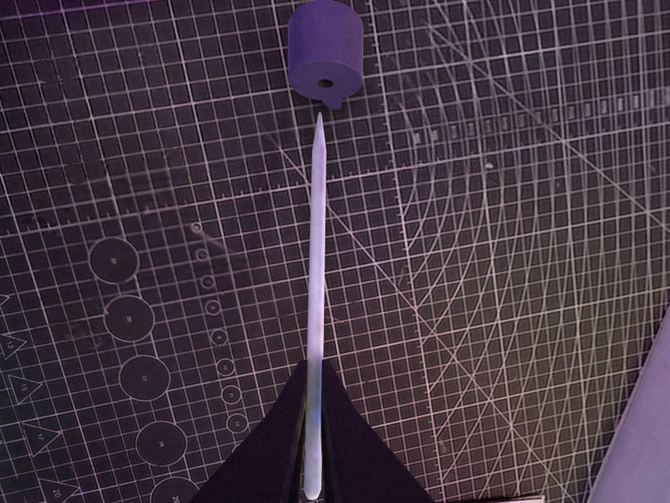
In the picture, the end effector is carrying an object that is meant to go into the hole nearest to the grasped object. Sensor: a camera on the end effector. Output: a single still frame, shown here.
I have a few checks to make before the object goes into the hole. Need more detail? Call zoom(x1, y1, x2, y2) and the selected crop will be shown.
zoom(260, 60, 370, 170)
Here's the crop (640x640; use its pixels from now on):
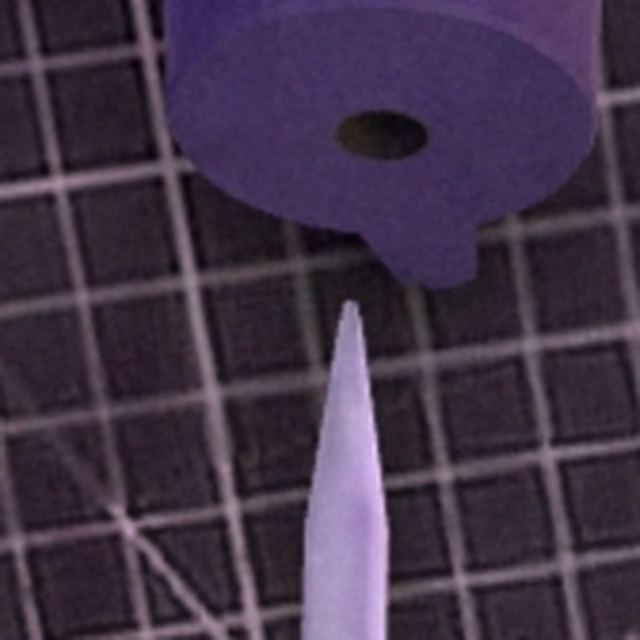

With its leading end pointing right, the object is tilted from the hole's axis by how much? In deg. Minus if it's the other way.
1

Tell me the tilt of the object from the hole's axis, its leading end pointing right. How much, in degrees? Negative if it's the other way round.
1

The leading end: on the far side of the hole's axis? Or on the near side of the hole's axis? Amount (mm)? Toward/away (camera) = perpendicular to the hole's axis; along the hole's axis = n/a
4 mm to the far side

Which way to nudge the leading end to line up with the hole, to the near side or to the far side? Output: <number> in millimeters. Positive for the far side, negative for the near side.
-4

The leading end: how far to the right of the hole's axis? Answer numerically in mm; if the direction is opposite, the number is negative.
-2

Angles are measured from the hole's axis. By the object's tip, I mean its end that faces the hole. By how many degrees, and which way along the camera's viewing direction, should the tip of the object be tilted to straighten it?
14° toward the camera

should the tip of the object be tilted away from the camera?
no

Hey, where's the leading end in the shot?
(350, 304)

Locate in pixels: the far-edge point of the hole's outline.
(382, 159)

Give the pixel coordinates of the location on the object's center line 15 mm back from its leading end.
(347, 484)

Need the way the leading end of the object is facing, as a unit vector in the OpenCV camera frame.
[0.01, -0.99, 0.15]

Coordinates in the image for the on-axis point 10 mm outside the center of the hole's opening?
(382, 277)

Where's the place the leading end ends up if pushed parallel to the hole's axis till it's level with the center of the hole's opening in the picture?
(351, 162)
